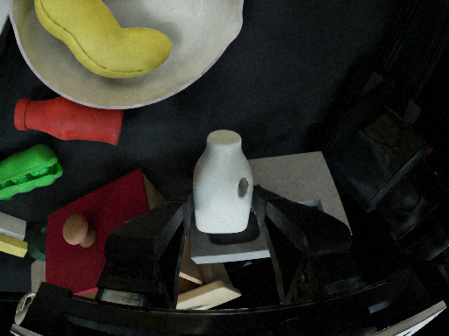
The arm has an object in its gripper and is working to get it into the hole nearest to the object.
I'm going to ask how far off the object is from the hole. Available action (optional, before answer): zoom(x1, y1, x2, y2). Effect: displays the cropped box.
zoom(140, 120, 320, 300)
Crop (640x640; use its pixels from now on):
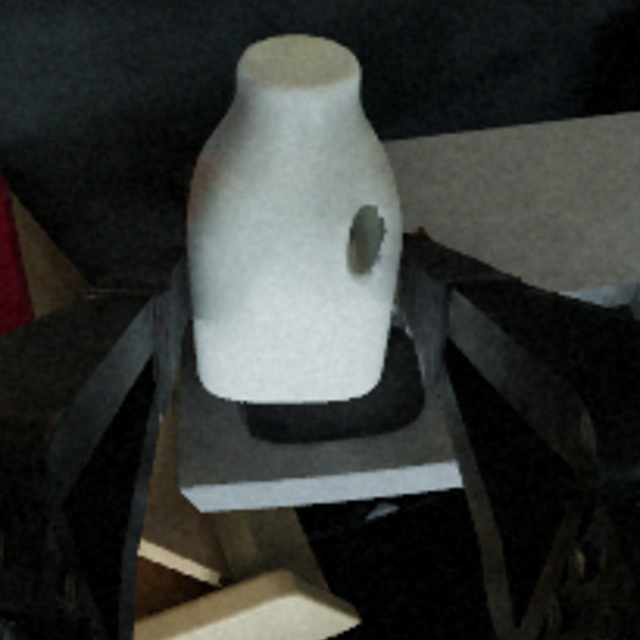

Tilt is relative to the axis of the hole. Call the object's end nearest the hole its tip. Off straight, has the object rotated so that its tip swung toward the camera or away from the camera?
Toward the camera

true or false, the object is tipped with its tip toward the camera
true

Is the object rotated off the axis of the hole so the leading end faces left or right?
Left

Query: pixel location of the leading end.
[288, 350]

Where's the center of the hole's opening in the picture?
[329, 371]

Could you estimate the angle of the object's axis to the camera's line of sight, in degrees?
40.6°

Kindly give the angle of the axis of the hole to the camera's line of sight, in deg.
23.8°

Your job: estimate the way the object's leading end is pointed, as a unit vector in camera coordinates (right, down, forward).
[-0.03, 0.81, 0.59]

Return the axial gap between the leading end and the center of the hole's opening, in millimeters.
12.6 mm

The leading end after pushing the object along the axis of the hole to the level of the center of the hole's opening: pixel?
[296, 373]
